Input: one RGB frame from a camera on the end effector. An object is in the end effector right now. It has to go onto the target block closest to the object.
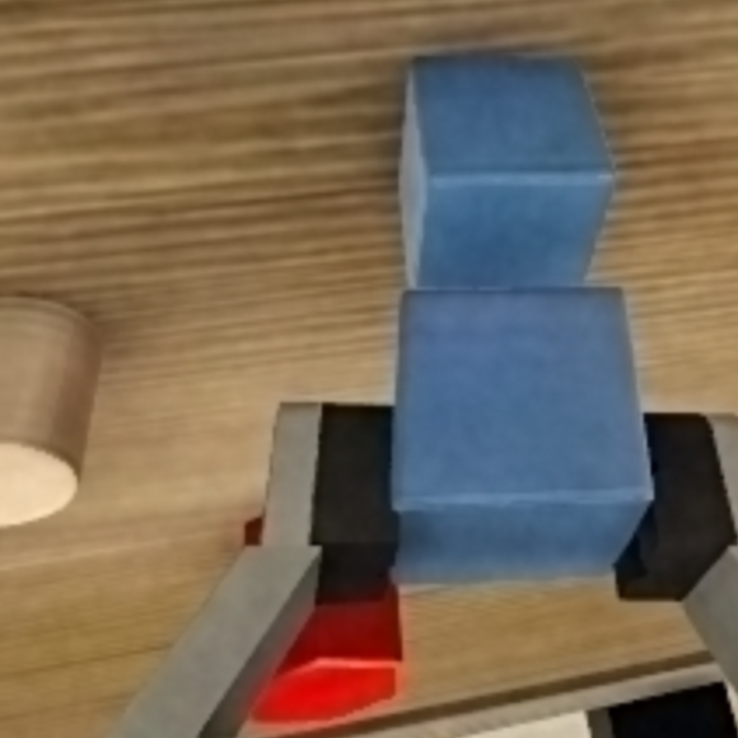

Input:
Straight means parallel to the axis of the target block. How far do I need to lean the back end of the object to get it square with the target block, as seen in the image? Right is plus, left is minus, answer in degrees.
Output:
7°
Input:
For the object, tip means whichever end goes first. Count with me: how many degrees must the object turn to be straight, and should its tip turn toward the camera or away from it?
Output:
4 degrees, away from the camera.
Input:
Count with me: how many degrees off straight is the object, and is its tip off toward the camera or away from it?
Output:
4 degrees, toward the camera.
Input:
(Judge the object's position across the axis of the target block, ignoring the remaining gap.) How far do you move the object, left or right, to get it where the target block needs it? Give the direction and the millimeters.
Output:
3.4 mm right
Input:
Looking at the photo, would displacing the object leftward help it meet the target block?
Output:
No
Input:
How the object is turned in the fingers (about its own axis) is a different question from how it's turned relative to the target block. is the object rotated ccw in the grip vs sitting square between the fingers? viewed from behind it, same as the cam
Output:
yes
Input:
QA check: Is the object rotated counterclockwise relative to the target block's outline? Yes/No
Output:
Yes
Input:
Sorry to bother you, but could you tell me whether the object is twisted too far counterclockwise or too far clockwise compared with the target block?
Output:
Counterclockwise
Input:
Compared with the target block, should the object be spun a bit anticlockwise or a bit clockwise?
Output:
clockwise
